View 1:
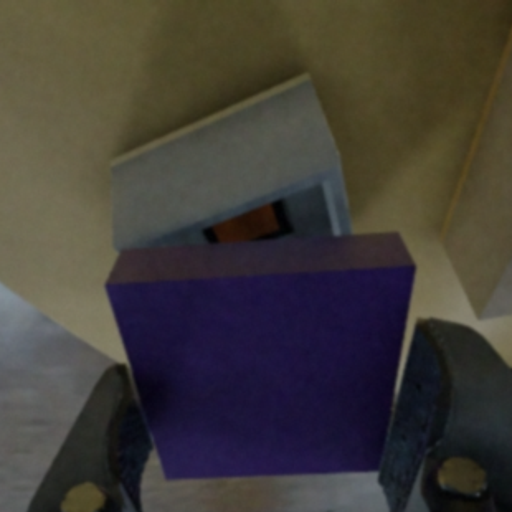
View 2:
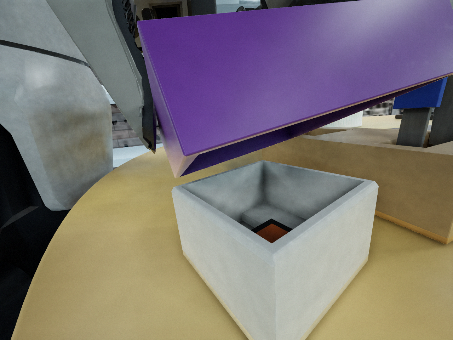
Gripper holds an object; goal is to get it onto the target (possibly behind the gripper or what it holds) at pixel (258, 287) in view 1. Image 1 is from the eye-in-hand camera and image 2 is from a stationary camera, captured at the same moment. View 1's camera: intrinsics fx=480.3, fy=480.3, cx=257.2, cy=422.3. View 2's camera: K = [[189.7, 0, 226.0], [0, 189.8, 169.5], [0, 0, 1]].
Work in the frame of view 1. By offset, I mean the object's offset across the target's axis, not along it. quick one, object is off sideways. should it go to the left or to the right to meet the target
to the right
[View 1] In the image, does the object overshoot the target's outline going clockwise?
Yes.
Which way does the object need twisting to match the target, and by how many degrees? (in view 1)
Counterclockwise, 16°
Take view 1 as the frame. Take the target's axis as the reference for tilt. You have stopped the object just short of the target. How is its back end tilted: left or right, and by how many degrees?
Left, 6°
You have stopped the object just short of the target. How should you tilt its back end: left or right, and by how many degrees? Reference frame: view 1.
Right, 6°
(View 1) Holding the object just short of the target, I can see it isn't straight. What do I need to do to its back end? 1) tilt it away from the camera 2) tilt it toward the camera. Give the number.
1
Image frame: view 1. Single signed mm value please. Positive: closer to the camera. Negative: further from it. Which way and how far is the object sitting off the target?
-7.4
